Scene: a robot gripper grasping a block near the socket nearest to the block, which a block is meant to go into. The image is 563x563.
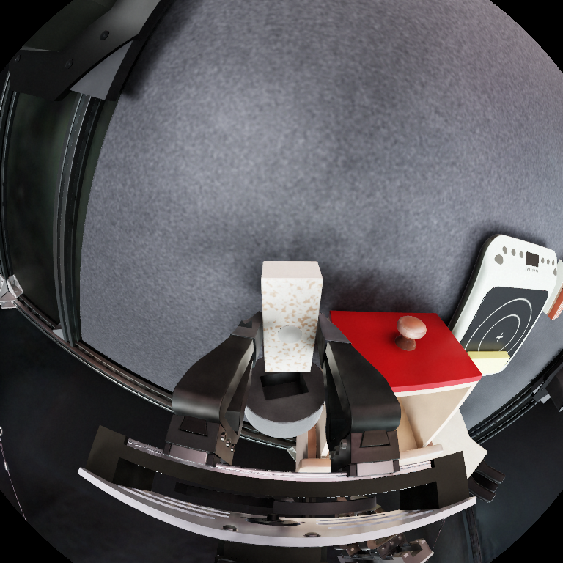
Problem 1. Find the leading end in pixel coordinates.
(287, 361)

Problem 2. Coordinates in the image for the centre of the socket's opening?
(283, 384)

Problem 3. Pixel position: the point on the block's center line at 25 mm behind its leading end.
(288, 336)

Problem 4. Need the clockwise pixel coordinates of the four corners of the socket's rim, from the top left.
(259, 376), (300, 369), (309, 392), (265, 400)

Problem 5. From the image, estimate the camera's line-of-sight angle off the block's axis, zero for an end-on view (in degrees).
40.2 deg

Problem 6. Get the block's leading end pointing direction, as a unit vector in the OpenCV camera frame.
[-0.01, 0.86, 0.51]

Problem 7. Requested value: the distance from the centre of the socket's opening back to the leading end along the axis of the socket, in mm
24.8 mm

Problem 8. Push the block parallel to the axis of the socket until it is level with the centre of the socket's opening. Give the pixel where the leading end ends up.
(286, 381)

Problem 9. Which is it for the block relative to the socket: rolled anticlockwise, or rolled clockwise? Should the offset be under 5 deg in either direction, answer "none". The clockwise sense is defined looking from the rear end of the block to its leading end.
clockwise

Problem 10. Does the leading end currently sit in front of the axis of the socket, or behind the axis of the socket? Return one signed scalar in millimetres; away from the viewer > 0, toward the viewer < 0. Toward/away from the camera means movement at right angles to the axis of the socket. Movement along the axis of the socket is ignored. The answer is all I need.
2.8
